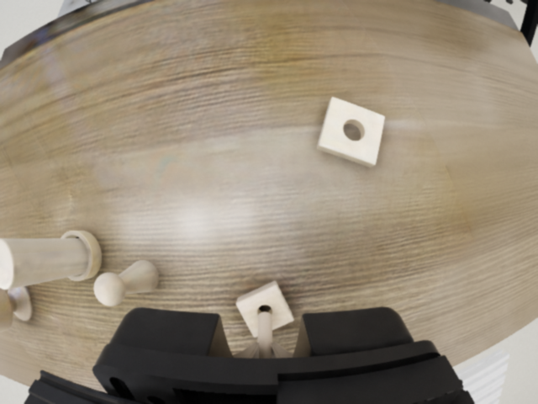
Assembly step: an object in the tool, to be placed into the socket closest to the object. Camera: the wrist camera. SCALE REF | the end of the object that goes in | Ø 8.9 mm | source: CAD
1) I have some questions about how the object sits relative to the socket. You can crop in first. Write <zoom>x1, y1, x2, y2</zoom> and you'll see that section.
<zoom>220, 270, 320, 370</zoom>
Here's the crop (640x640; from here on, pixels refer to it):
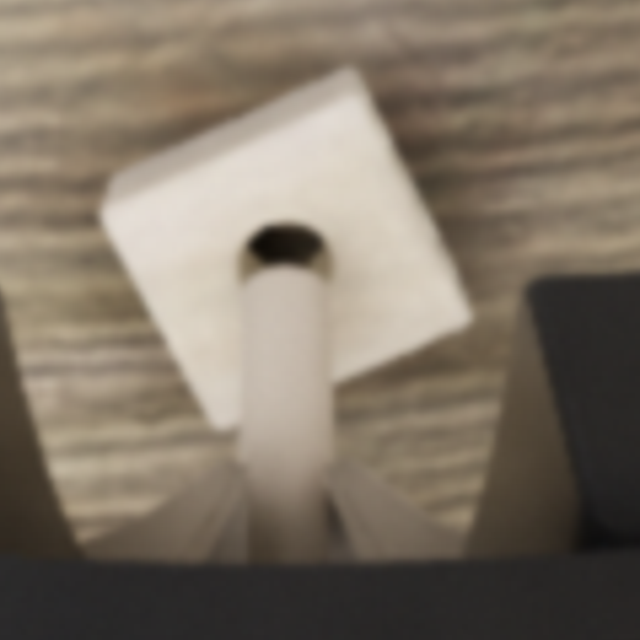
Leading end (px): [286, 290]
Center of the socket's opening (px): [286, 268]
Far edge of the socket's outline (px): [287, 311]
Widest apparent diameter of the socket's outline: 94 px
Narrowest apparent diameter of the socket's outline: 86 px
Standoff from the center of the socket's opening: 6.1 mm
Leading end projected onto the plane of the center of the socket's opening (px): [285, 271]
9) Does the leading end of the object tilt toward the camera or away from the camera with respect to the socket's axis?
Toward
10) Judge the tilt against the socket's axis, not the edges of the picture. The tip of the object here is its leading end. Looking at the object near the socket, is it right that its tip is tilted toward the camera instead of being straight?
Yes
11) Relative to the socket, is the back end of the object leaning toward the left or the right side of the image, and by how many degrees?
Toward the left side, 2 degrees
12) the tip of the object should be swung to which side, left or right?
left
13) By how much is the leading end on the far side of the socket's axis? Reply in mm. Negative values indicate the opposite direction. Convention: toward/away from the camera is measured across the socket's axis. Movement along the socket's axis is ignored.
0.4
